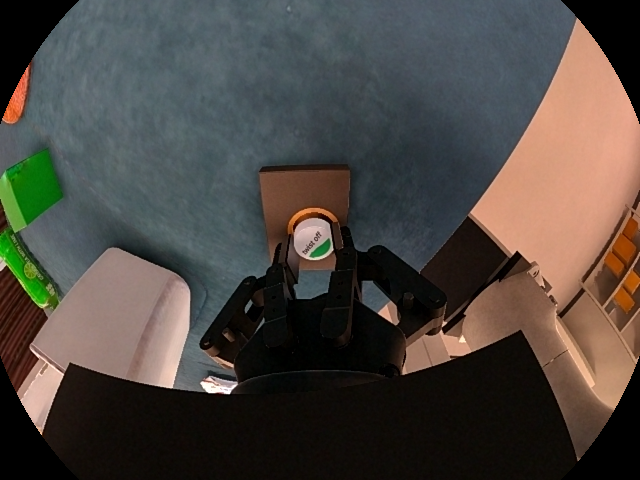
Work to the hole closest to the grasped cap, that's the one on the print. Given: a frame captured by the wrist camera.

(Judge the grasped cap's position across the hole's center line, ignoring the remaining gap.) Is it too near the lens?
No

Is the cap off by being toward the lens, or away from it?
Away from the lens, 2 mm.

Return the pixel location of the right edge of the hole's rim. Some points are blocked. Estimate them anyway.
(335, 230)

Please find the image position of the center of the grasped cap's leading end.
(314, 235)

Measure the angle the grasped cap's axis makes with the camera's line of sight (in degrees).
33°

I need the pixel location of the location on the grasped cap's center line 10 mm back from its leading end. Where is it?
(314, 242)

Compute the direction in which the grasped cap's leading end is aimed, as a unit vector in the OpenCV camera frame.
[-0.03, -0.56, 0.83]

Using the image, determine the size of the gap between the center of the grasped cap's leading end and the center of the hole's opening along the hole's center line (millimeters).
3 mm

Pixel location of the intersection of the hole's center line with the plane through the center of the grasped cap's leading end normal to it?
(313, 233)

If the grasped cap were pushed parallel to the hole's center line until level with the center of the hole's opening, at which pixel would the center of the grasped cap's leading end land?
(314, 233)

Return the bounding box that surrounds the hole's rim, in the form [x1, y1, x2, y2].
[292, 212, 335, 249]

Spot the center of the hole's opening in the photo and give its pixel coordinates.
(313, 231)

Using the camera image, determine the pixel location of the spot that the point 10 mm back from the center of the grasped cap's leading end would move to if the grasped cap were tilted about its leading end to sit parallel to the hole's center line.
(314, 242)

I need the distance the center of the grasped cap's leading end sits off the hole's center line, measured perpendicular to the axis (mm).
2 mm
